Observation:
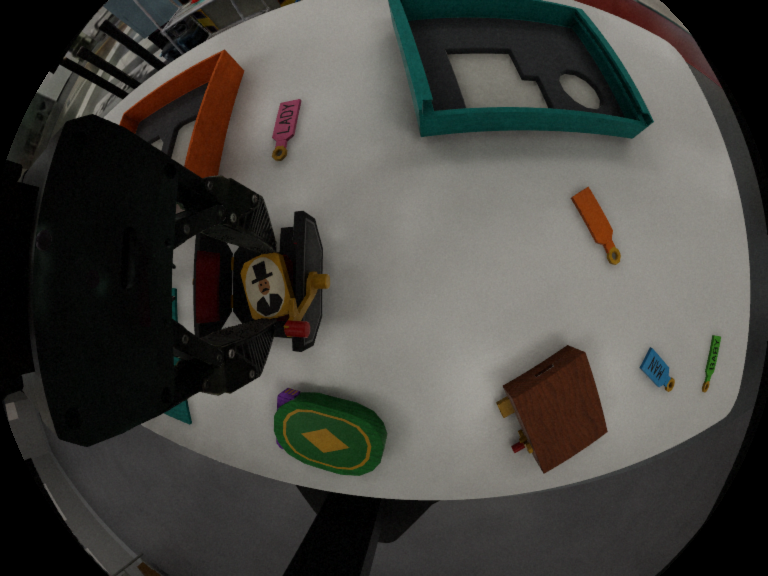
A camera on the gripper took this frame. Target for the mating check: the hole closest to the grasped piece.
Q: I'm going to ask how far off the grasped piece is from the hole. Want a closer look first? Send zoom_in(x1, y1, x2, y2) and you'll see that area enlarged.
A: zoom_in(240, 220, 350, 330)
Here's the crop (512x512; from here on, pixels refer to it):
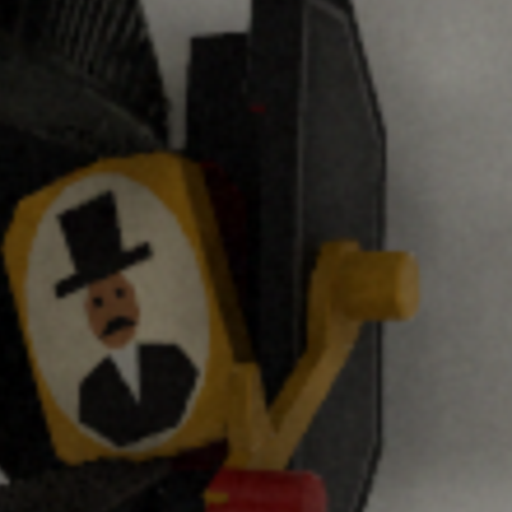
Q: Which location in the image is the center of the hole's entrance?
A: (137, 314)
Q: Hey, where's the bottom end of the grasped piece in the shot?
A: (136, 312)
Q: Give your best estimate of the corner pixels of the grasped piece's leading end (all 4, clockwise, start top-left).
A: (17, 216), (192, 130), (275, 419), (90, 487)
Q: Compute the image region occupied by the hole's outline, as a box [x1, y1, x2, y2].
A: [40, 160, 244, 470]
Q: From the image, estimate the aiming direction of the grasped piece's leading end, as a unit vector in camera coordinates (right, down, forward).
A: [0.17, 0.01, 0.99]
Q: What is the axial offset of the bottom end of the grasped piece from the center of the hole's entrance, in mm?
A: 4 mm
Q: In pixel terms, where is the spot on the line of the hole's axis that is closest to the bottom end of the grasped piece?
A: (125, 314)
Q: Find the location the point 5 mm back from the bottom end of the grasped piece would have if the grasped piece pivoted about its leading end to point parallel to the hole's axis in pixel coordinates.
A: (120, 312)
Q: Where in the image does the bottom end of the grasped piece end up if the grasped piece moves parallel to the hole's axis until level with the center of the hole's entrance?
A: (148, 312)
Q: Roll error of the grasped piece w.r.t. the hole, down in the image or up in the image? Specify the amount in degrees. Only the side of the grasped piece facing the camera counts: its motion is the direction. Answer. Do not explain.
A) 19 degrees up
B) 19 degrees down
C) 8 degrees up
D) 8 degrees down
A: A
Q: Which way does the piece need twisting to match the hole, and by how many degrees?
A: Clockwise, 19°
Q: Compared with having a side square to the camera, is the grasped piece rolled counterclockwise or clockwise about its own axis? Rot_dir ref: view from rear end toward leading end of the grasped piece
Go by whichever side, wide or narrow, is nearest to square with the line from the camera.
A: counterclockwise
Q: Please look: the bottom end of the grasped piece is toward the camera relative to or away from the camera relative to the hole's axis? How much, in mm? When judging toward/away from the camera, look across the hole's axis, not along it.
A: toward, 2 mm
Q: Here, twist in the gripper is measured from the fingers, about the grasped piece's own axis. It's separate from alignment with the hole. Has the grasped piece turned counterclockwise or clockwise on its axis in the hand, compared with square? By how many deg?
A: counterclockwise, 20 degrees
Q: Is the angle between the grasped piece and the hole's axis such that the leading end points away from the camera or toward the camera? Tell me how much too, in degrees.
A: toward, 1 degree
